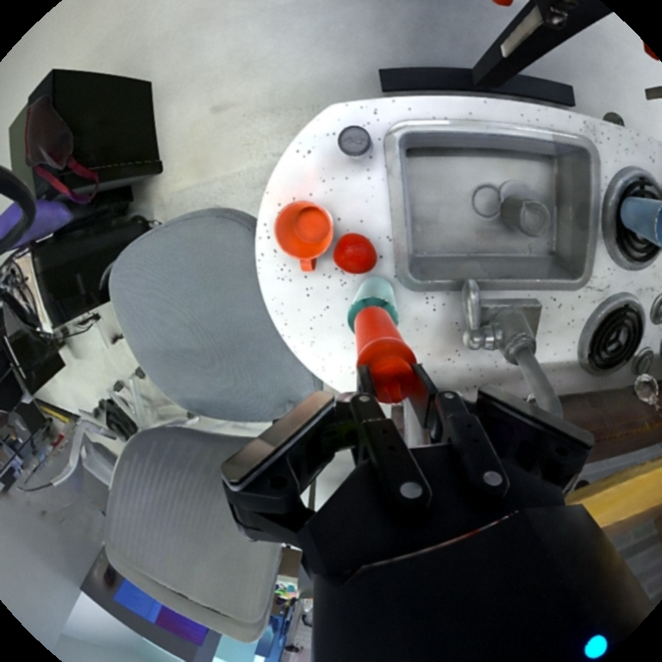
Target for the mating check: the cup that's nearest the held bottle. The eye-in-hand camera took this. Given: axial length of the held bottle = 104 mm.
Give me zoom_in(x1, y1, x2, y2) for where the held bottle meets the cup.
zoom_in(290, 210, 530, 450)
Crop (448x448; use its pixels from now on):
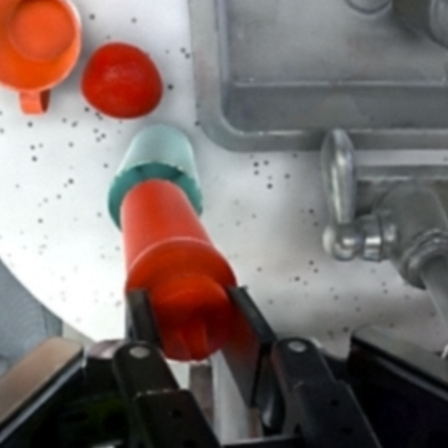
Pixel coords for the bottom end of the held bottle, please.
(154, 211)
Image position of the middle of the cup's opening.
(154, 204)
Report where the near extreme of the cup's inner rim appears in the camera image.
(159, 162)
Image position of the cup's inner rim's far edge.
(149, 243)
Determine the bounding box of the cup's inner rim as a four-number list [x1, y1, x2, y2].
[109, 163, 199, 244]
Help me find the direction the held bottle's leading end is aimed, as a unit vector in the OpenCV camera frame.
[0.01, -0.41, 0.91]
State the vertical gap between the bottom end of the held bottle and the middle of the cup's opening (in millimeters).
28 mm
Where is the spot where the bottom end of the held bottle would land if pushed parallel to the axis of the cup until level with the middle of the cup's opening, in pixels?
(158, 183)
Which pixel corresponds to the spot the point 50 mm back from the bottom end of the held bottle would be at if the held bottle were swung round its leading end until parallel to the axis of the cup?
(146, 276)
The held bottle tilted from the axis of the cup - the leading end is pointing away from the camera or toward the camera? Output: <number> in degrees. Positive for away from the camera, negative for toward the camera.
+7
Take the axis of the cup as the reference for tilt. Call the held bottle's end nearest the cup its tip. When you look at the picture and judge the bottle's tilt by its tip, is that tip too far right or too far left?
The tip is too far left.
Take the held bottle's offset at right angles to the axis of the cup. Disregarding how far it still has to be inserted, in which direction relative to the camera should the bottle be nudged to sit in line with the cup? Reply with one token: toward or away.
away
